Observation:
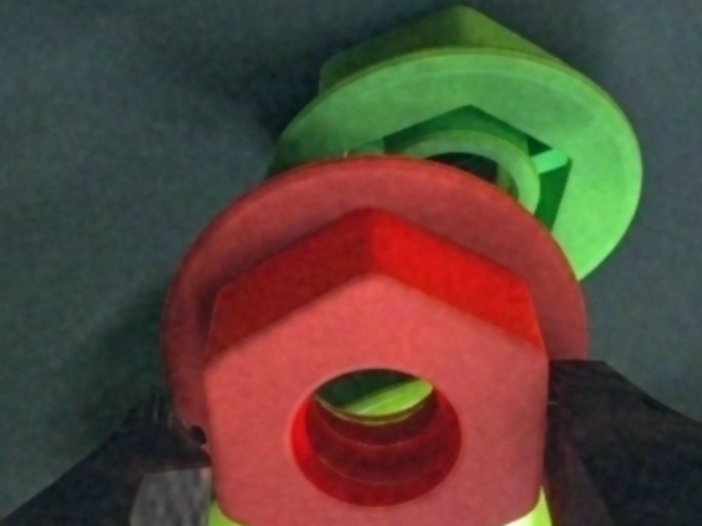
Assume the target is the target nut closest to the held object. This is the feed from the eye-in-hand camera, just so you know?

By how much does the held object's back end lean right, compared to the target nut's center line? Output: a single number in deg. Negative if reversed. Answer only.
1
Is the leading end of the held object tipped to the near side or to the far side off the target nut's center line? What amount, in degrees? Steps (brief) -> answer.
If it were straight, the held object would be seen about 52° from end-on
It's seen about 32° from end-on
Its back end leans 52 - 32 = 20° to the near side, so its leading end points to the far side
Answer: 20° to the far side
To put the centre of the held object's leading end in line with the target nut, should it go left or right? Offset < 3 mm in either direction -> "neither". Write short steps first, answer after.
Leading end at (372, 344), target nut at (450, 212)
Gap along the axis ≈ 14.9 mm
Pushed straight on, it lands at (365, 217)
Its miss has a component of 85.4 px left
Scale that way ≈ 10.94 px/mm
Offset = 85.4 / 10.94 = 7.8 mm
Answer: right
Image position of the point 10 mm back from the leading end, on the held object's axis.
(374, 415)
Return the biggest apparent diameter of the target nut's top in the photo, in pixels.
382
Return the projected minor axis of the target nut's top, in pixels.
269
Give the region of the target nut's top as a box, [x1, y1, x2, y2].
[263, 57, 644, 329]
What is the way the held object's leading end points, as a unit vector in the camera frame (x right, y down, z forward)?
[0.03, -0.48, 0.88]
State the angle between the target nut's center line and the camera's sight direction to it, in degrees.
45
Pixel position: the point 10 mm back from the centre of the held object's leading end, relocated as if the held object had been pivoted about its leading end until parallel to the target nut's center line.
(377, 447)
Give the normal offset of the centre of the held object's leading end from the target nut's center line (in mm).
7.8
